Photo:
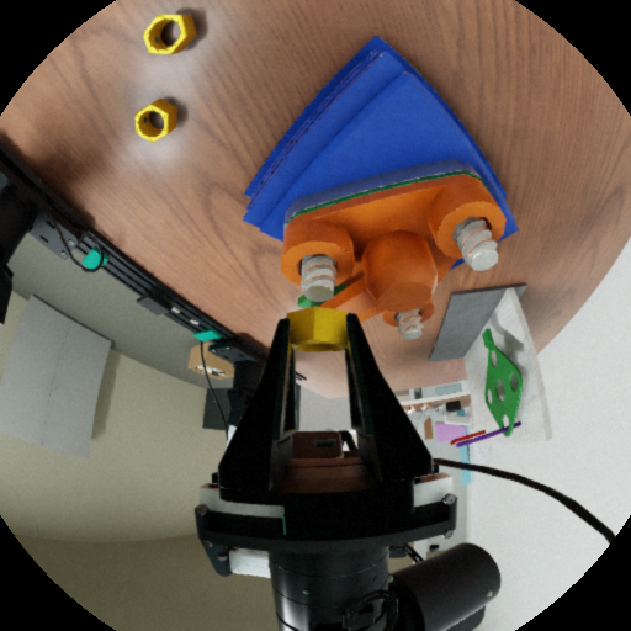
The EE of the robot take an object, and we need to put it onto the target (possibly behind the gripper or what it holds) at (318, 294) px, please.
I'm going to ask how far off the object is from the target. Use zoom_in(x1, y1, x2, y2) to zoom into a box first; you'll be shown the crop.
zoom_in(250, 260, 380, 390)
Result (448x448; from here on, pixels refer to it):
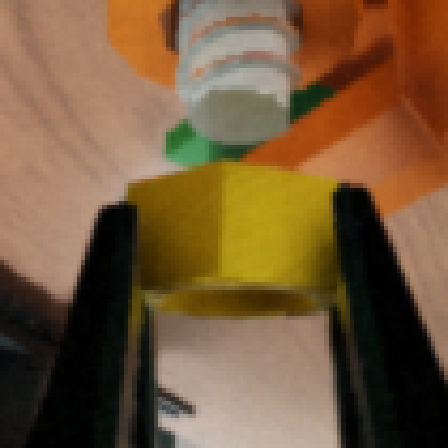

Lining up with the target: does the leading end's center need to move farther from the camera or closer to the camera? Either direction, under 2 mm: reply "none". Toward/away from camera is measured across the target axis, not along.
none
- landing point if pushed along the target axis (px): (237, 119)
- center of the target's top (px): (238, 118)
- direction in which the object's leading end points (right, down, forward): [0.01, -0.95, 0.30]

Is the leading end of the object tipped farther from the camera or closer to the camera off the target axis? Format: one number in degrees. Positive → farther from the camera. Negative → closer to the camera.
-11.9

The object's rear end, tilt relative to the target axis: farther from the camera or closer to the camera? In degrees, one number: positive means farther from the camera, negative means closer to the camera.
+11.9
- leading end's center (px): (237, 196)
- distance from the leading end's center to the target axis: 0.2 mm
